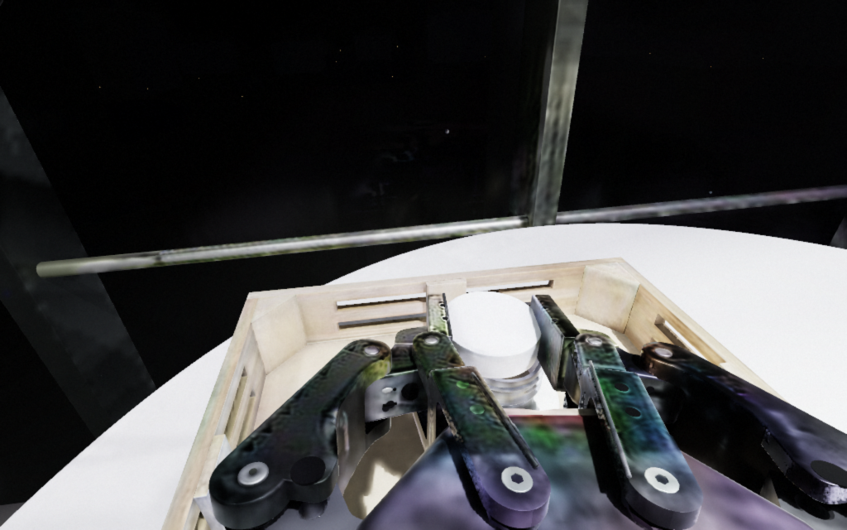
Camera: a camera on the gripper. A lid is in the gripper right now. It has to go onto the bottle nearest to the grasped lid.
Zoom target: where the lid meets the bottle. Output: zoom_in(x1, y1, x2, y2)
zoom_in(380, 300, 570, 490)
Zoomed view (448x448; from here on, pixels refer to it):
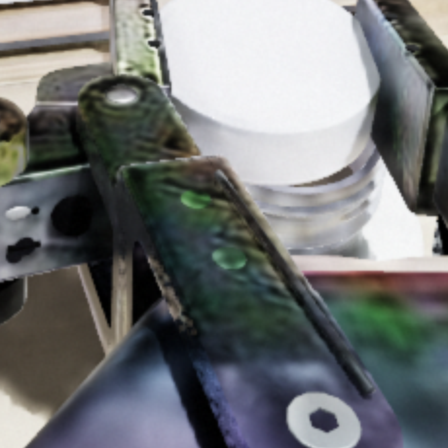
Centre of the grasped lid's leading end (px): (255, 99)
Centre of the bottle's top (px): (288, 121)
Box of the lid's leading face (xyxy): [140, 27, 372, 187]
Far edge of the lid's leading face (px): (264, 29)
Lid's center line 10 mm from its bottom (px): (261, 54)
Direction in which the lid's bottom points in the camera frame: [-0.02, 0.85, 0.53]
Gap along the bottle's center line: 11.0 mm
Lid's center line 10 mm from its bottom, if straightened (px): (259, 54)
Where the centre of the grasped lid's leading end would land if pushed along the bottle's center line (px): (251, 145)
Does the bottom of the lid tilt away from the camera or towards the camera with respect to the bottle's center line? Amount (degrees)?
0 degrees
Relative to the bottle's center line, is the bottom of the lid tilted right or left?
Left
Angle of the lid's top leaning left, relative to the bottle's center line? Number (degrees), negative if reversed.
-2
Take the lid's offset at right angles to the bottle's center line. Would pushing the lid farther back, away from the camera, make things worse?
No
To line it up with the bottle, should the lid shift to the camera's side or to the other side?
the other side
